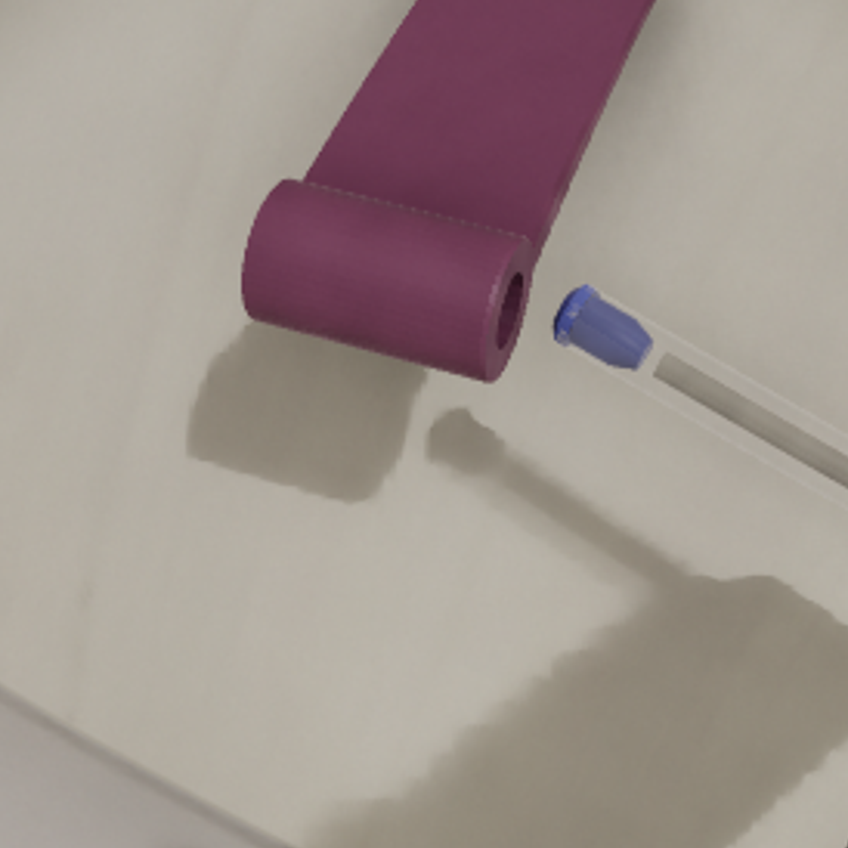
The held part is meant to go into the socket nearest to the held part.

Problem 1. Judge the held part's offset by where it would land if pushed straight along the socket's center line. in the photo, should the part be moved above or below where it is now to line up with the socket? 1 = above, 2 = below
2

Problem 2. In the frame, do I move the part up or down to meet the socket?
down

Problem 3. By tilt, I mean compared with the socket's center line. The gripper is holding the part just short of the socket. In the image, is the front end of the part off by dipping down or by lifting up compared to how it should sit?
up

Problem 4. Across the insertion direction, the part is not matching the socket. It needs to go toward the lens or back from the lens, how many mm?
Toward the lens, 7.2 mm.

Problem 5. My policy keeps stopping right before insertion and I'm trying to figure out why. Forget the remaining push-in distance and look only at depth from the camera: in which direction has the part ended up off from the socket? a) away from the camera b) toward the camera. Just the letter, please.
a

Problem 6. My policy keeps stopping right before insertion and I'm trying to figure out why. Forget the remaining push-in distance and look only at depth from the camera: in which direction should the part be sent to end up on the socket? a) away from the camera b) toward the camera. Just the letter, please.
b
